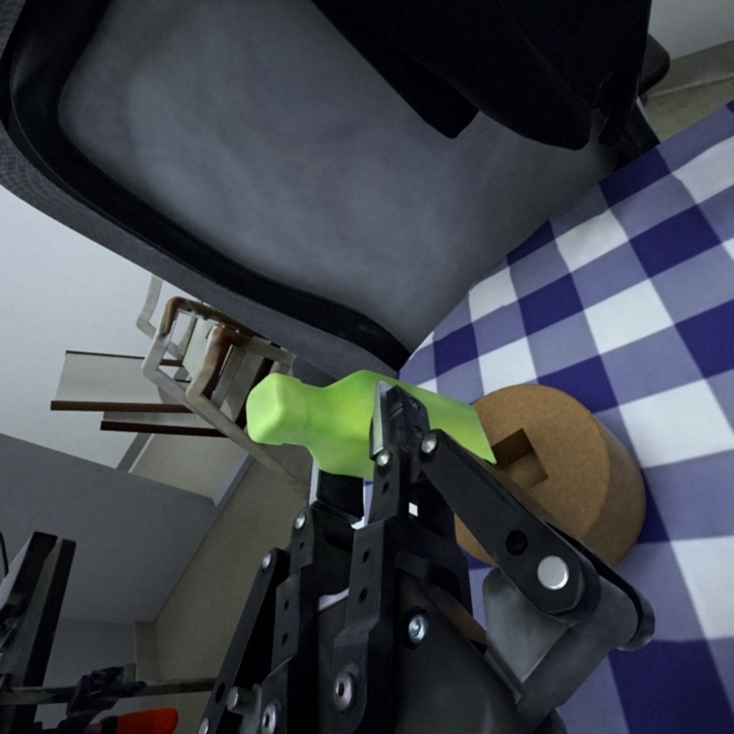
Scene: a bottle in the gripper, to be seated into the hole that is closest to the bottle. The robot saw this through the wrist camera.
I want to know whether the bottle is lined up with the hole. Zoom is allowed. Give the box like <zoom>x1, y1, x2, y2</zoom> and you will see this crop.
<zoom>240, 220, 570, 550</zoom>
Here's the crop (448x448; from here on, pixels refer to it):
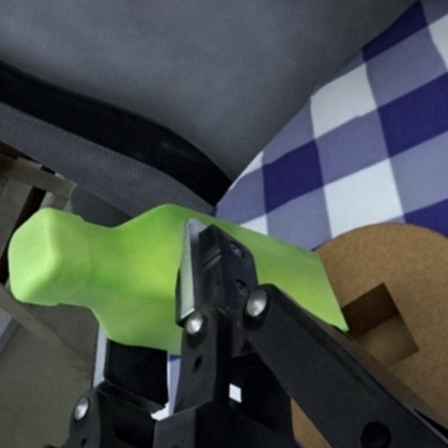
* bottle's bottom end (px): x=301, y=309
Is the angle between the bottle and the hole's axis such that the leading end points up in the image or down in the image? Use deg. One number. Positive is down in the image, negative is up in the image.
-10.8
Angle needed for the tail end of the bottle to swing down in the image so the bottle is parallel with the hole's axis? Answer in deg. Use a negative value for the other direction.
-10.8
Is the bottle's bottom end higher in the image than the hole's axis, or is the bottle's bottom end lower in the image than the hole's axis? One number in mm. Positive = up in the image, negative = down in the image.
-4.0
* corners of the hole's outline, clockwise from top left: x=317, y=322, x=383, y=281, x=420, y=350, x=344, y=391
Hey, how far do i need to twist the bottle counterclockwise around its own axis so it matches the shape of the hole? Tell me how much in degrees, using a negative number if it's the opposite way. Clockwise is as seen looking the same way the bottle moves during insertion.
6.8
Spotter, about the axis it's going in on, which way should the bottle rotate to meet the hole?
Counterclockwise
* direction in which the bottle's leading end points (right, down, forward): [0.70, 0.24, 0.67]
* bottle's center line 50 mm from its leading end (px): x=214, y=292
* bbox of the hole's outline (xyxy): [317, 281, 420, 391]
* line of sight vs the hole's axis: 33.7 deg
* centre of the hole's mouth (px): x=364, y=335
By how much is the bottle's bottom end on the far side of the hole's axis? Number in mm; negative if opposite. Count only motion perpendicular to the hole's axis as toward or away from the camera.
4.8
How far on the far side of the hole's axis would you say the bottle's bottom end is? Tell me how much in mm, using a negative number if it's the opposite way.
4.8
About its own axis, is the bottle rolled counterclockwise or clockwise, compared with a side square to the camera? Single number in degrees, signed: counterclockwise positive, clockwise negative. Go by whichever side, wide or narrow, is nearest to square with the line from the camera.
33.8
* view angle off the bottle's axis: 33.1 deg
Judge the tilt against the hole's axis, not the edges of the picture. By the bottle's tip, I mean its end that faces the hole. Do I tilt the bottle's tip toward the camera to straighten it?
Yes.
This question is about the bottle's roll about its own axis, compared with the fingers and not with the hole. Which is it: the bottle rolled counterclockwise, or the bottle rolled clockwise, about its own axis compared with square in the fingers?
clockwise
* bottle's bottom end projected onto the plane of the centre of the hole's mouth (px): x=350, y=338
